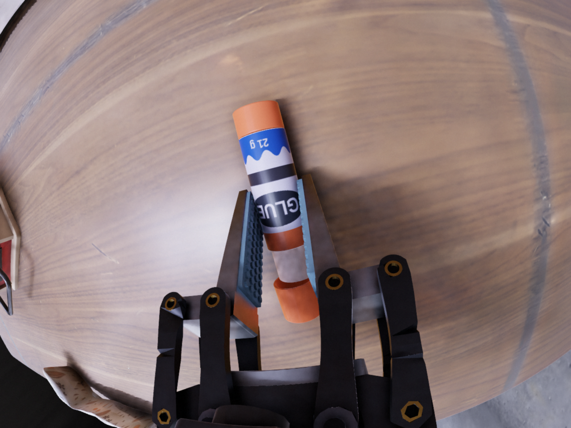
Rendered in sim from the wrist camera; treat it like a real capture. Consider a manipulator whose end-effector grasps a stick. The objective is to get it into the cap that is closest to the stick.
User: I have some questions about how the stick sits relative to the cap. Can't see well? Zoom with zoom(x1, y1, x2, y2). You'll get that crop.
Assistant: zoom(200, 120, 420, 340)
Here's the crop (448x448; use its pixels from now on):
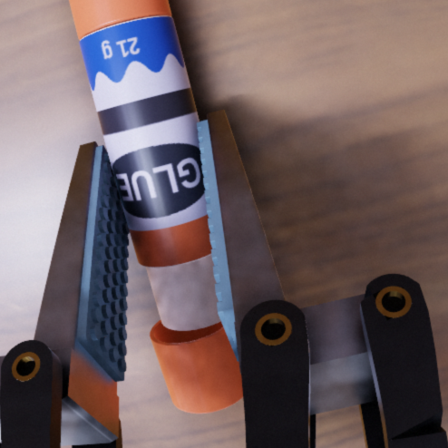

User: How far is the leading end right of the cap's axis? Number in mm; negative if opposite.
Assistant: 2.9

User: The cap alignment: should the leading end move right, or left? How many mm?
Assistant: 2.9 mm left

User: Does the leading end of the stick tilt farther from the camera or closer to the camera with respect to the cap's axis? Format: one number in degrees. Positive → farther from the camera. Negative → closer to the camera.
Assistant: 1

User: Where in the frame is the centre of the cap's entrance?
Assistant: [192, 322]

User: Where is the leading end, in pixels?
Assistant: [199, 312]

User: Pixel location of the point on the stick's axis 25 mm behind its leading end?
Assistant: [178, 233]

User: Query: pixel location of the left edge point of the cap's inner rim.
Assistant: [153, 333]

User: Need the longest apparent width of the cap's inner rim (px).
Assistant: 80

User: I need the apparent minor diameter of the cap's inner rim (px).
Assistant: 32

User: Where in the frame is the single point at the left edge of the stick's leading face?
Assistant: [161, 321]

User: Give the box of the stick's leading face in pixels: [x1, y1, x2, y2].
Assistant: [161, 295, 237, 331]

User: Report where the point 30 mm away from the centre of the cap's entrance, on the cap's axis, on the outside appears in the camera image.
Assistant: [164, 227]

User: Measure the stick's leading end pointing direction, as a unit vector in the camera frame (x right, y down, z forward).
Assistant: [0.25, 0.95, 0.17]

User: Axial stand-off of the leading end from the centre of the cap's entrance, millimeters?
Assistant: 2.3 mm

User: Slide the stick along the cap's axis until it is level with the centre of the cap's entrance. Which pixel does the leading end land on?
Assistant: [201, 318]

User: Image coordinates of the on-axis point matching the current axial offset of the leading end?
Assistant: [190, 316]
